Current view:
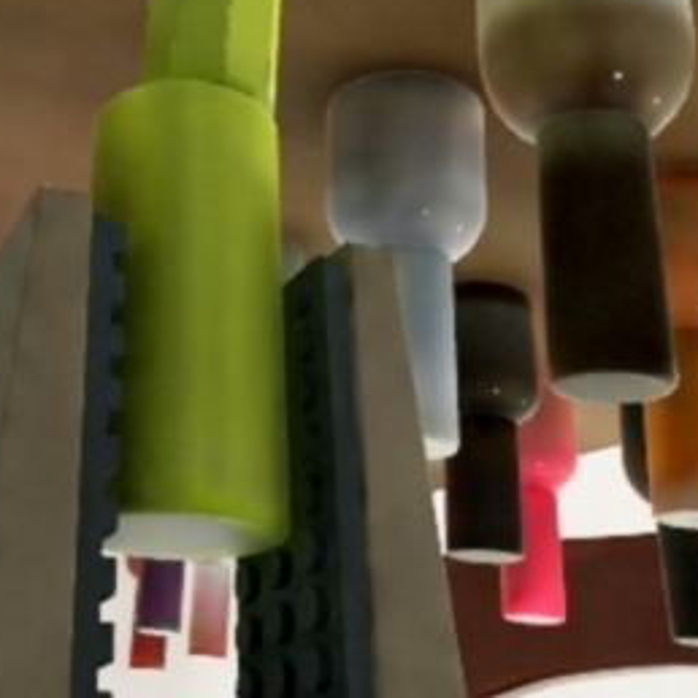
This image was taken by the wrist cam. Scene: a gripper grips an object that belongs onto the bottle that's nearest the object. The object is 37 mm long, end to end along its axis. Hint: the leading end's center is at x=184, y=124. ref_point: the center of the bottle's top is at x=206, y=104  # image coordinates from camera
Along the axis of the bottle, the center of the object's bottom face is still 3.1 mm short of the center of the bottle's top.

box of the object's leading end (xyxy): [94, 75, 276, 168]
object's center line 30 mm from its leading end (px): x=179, y=451
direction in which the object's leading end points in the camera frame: [0.04, -0.85, 0.52]
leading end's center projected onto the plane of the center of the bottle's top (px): x=187, y=95
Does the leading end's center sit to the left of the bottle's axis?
yes
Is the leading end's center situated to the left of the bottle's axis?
yes
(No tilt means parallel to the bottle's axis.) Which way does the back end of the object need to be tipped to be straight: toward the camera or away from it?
The back end needs to be tipped away from the camera.
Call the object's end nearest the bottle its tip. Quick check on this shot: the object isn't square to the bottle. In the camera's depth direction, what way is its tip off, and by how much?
Away from the camera, 3°
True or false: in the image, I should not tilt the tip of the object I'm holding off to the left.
True
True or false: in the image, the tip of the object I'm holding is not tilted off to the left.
False
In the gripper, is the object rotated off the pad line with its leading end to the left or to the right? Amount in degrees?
0°
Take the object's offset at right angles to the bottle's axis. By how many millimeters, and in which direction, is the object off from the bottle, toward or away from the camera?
1.6 mm toward the camera
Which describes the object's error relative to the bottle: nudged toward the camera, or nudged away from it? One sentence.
It's nudged toward the camera.
